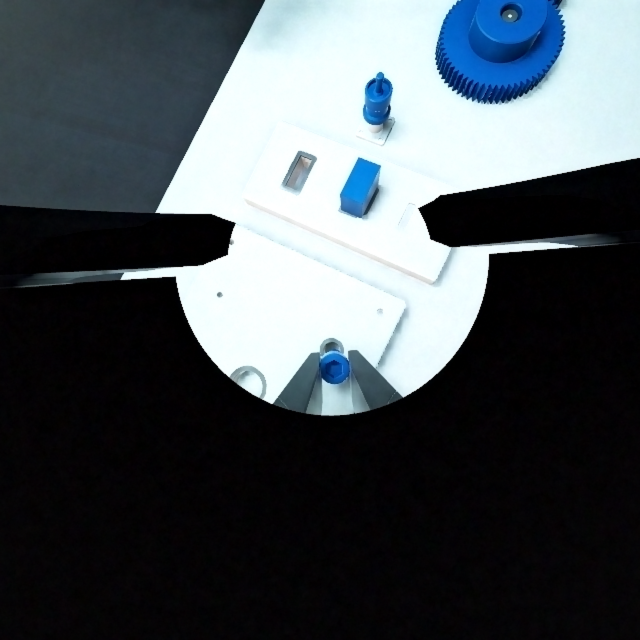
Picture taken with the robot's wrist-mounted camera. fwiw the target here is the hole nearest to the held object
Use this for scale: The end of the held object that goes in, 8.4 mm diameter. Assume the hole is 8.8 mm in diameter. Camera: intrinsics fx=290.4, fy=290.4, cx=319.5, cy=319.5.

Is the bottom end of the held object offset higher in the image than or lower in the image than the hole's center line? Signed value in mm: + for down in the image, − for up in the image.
+3.5
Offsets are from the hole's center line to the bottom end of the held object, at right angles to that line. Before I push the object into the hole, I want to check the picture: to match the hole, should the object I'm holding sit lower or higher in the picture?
higher
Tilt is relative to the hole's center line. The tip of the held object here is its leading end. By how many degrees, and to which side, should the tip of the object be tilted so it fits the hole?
3° to the right
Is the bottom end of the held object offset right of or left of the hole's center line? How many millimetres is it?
1.6 mm right
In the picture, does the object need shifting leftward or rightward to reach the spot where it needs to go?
It needs shifting leftward.
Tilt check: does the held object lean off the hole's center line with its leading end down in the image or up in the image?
Up
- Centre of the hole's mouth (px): (331, 350)
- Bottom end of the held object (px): (334, 357)
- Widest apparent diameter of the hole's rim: 17 px
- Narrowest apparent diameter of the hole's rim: 17 px
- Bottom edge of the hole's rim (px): (331, 358)
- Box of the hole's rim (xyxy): [323, 341, 340, 358]
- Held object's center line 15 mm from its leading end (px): (334, 362)
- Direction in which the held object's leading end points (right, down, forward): [0.05, -0.02, 1.00]
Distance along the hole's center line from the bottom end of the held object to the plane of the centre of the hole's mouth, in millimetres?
Hard to tell when looking along the axis: probably 0 to 12 mm. A look from the side would settle it.
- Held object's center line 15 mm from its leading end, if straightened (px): (332, 358)
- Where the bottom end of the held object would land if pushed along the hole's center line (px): (334, 357)
